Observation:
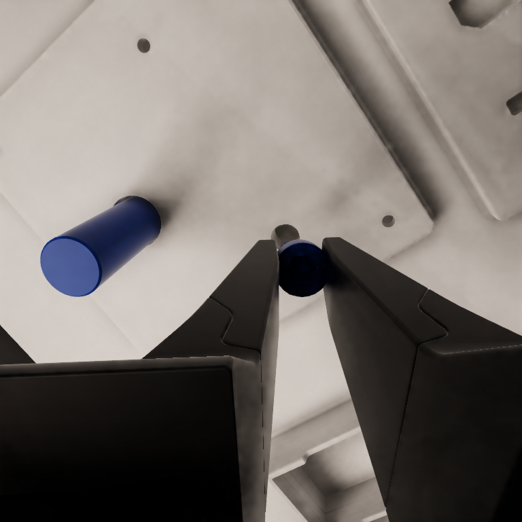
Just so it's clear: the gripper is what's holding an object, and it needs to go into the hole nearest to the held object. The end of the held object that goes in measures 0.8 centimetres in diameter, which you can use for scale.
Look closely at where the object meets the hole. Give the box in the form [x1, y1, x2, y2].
[220, 190, 360, 330]
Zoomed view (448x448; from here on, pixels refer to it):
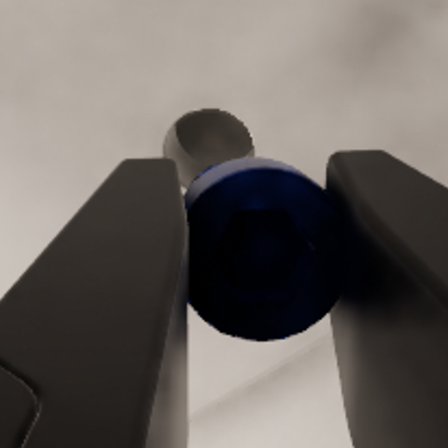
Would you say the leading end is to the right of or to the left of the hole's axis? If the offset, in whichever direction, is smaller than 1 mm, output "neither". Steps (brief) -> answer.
Leading end at (228, 206), hole at (209, 152)
Gap along the axis ≈ 14.5 mm
Pushed straight in, it lands at (239, 157)
Its miss has a component of 30.4 px right
Scale that way ≈ 10.12 px/mm
Offset = 30.4 / 10.12 = 3.0 mm
Answer: Right
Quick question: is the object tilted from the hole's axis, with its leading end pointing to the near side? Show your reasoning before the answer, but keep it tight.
Leading end at (228, 206)
20 mm back along its center line: (251, 238)
If it were straight, that would be at (208, 294)
The difference has a component of 60.7 px to the near side
At about 12.12 px/mm, that's 60.7 / 12.12 = 5.0 mm
Its tail end leans asin(5.0 / 20) = 14° that way, so its leading end points to the far side
Answer: No
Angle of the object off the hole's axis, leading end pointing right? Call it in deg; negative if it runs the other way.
-6
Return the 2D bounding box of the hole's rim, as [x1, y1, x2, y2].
[164, 109, 254, 195]
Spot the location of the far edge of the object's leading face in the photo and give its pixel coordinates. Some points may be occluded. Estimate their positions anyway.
(218, 250)
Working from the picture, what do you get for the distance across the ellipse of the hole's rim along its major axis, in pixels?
90 px
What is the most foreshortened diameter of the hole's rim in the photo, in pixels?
85 px
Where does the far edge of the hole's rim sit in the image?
(198, 193)
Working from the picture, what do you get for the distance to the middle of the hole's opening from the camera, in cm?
14.4 cm
